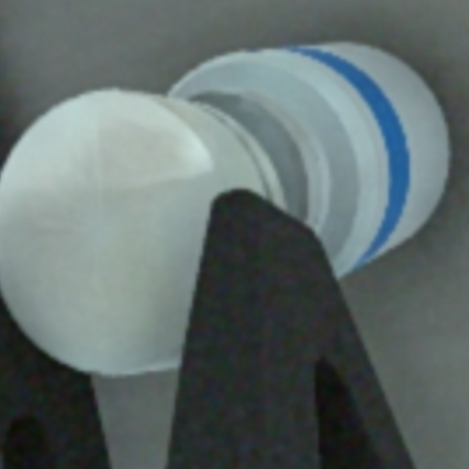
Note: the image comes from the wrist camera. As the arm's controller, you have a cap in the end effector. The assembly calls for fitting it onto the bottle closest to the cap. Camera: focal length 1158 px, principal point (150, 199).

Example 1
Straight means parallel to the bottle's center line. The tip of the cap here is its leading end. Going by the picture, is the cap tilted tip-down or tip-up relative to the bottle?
tip-down
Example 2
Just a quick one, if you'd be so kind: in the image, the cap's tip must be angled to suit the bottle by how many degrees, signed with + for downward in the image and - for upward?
-9.3°
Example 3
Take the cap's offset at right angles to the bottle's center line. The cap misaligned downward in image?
Yes
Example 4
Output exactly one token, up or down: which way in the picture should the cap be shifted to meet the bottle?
up
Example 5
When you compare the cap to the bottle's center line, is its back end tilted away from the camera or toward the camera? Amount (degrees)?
toward, 3.2°
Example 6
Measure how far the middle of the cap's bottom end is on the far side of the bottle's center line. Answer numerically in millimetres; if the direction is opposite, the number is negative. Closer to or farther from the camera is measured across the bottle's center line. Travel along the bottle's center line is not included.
2.8
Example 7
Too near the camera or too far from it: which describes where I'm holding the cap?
Too far from it.
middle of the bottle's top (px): (217, 190)
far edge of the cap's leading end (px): (55, 264)
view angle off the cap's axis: 29.3°
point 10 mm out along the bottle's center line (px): (172, 203)
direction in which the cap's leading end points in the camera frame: [0.50, 0.03, 0.87]
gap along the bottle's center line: 8.6 mm
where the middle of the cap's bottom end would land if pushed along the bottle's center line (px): (203, 219)
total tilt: 9.8°
